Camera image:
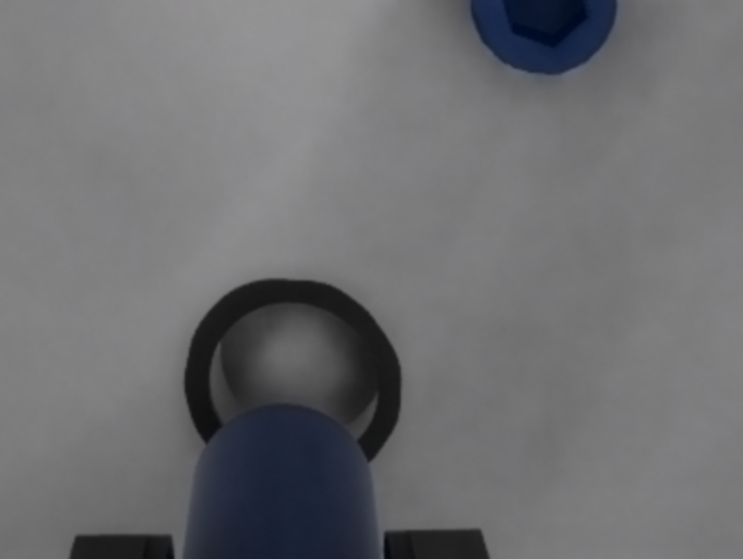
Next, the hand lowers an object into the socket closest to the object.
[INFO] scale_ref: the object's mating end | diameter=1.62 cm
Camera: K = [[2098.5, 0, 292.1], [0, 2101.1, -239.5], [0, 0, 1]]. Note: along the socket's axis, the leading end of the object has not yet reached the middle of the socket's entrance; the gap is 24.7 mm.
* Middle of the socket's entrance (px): (293, 385)
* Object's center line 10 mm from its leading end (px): (282, 535)
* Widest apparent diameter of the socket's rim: 172 px
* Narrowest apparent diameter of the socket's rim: 163 px
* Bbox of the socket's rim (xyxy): [208, 303, 377, 468]
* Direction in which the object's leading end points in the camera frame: [0.00, 0.00, 1.00]
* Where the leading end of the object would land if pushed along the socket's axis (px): (311, 386)
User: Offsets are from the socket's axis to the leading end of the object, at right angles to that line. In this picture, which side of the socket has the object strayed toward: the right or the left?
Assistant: It has strayed toward the right.
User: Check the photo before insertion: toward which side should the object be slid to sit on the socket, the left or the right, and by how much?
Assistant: The left, 1.8 mm
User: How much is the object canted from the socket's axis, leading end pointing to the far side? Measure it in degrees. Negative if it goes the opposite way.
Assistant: 6
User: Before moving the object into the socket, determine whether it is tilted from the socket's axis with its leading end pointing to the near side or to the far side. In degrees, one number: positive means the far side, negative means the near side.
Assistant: 6
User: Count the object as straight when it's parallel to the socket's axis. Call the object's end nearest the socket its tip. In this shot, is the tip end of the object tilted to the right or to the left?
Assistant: It's tilted to the left.
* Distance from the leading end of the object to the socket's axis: 1.9 mm
